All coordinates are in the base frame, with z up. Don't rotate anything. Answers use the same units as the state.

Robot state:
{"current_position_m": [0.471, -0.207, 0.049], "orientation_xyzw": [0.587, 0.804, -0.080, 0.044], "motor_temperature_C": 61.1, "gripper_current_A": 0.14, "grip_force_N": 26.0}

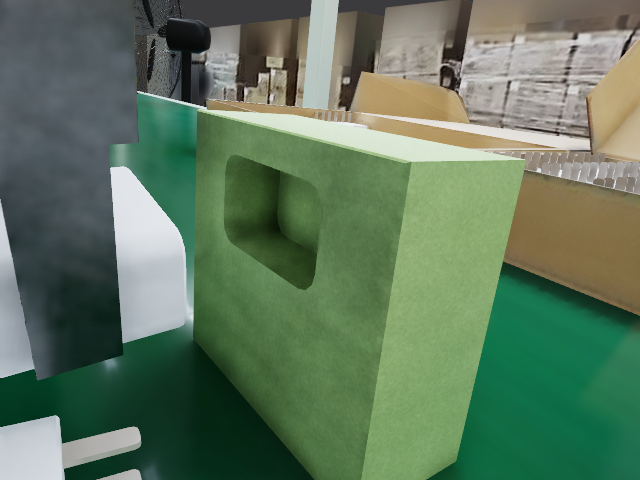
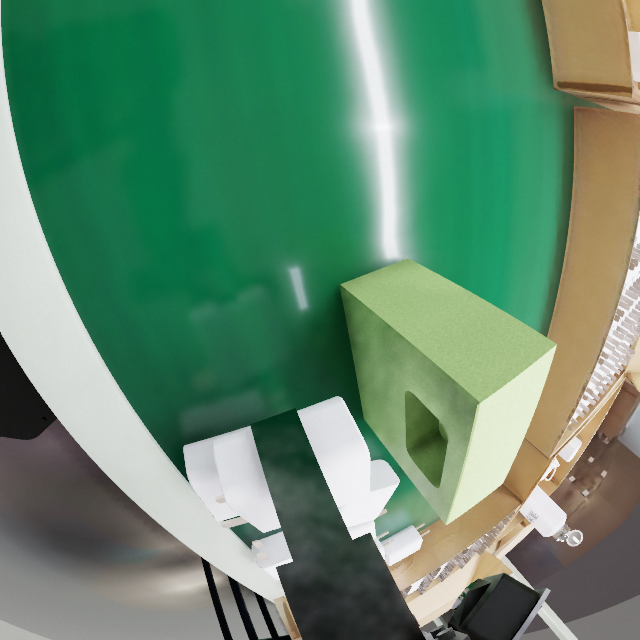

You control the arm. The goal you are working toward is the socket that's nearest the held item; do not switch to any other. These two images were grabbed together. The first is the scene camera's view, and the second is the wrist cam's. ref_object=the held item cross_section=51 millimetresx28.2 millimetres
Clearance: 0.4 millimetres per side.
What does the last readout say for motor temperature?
61.1 C
